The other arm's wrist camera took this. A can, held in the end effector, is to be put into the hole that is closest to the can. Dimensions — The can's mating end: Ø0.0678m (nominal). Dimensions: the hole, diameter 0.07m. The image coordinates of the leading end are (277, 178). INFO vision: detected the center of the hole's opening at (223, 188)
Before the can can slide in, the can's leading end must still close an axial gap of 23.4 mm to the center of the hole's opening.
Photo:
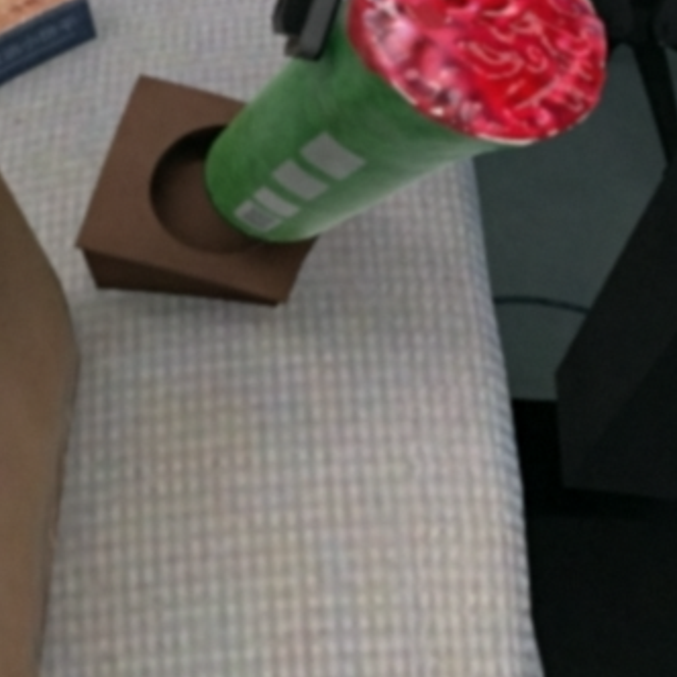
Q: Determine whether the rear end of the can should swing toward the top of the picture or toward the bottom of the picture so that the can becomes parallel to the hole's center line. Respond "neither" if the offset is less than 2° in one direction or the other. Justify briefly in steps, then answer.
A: Leading end at (277, 178)
50 mm back along its center line: (309, 152)
If it were straight, that would be at (292, 166)
The difference has a component of 14.2 px toward the top of the picture
At about 2.19 px/mm, that's 14.2 / 2.19 = 6.5 mm
Its rear end leans asin(6.5 / 50) = 7° that way, so its leading end points toward the bottom of the picture
=> Down

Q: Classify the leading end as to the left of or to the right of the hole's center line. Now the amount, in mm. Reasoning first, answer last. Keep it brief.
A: Leading end at (277, 178), hole at (223, 188)
Gap along the axis ≈ 23.4 mm
Pushed straight in, it lands at (271, 183)
Its miss has a component of 47.5 px right
Scale that way ≈ 2.12 px/mm
Offset = 47.5 / 2.12 = 22.4 mm
=> 22.4 mm right

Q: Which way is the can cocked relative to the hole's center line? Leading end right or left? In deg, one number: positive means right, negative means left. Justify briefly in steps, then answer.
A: Leading end at (277, 178)
50 mm back along its center line: (309, 152)
If it were straight, that would be at (292, 166)
The difference has a component of 18.0 px right
At about 2.49 px/mm, that's 18.0 / 2.49 = 7.2 mm
Its rear end leans asin(7.2 / 50) = 8° that way, so its leading end points left
=> -8

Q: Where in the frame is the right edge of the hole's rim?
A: (297, 187)

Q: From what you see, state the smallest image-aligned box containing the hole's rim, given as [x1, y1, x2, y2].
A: [149, 125, 297, 253]

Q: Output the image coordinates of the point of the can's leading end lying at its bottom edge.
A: (280, 244)
